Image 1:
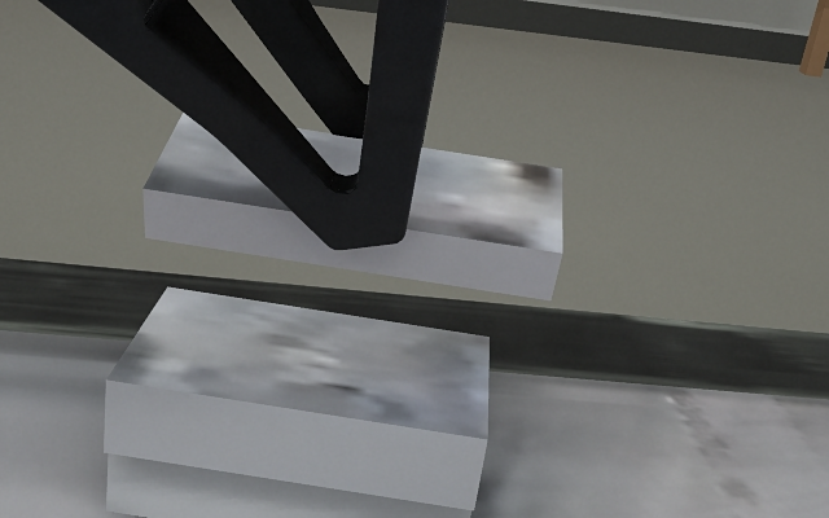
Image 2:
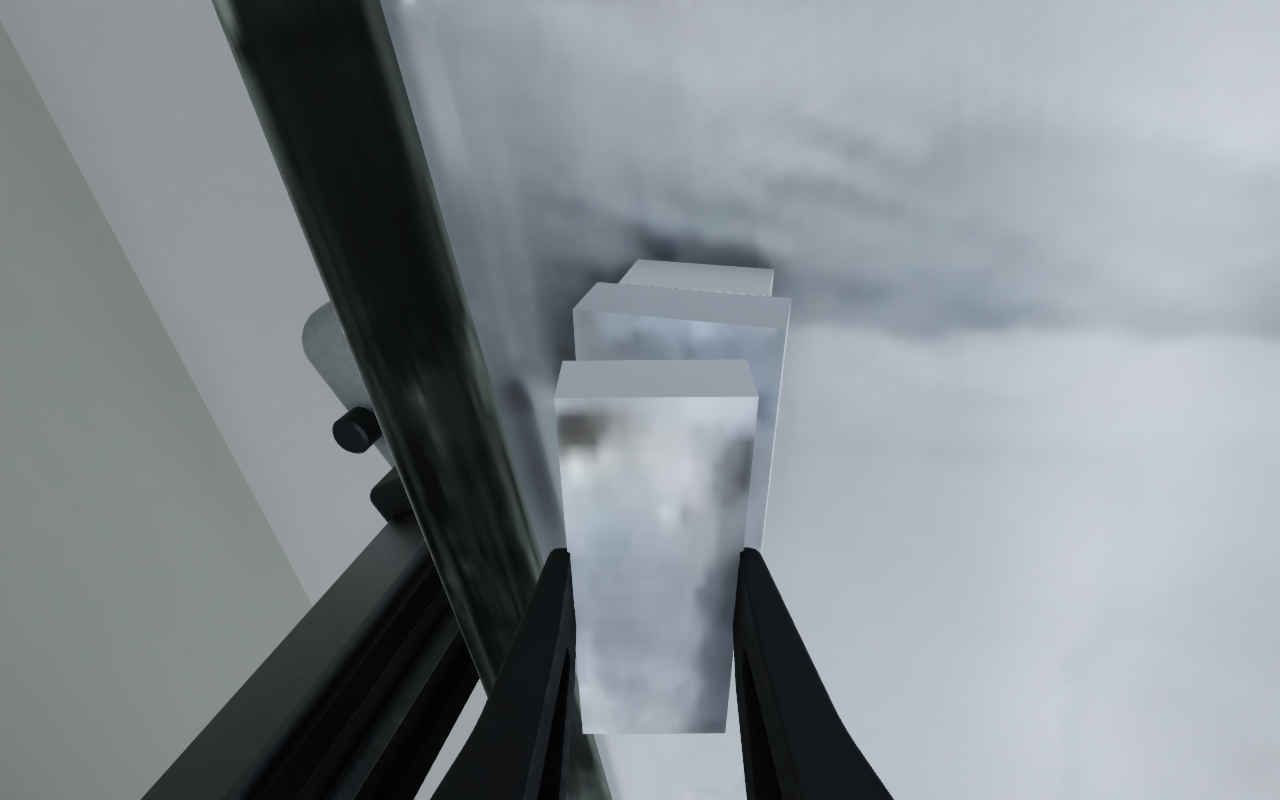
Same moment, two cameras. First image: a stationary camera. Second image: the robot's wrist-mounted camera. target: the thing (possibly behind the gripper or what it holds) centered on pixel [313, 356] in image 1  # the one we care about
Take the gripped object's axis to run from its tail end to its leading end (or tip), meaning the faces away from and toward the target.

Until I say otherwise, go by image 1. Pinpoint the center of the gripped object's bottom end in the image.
(358, 225)
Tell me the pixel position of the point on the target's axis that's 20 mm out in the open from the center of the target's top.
(323, 273)
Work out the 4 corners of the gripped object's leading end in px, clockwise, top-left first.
(184, 157), (552, 214), (550, 300), (144, 237)
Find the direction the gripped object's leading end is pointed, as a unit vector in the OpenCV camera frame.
[-0.11, 0.78, 0.61]
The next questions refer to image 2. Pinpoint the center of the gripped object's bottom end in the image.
(653, 548)
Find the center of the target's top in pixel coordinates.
(672, 469)
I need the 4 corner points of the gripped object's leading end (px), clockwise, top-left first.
(562, 360), (747, 359), (719, 683), (586, 683)
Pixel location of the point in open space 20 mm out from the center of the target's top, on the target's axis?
(652, 524)
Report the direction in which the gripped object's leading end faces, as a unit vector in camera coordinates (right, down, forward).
[0.00, -0.51, 0.86]
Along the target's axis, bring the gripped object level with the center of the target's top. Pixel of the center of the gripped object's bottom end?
(688, 449)
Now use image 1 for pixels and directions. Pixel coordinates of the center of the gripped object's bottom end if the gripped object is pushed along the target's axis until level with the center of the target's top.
(340, 369)
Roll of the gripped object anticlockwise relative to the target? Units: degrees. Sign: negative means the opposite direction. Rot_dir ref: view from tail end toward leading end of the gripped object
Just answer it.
0
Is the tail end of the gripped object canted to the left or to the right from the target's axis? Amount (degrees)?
Left, 1°
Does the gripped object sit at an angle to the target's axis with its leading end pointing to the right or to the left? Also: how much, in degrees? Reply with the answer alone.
Right, 1°
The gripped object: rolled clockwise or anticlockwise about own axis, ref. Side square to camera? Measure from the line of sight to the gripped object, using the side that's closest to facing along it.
Clockwise
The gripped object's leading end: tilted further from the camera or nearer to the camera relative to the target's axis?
Further
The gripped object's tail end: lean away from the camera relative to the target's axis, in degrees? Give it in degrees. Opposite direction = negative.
-15
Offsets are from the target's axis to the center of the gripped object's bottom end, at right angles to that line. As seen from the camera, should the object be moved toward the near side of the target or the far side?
far
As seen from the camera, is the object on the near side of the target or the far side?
near
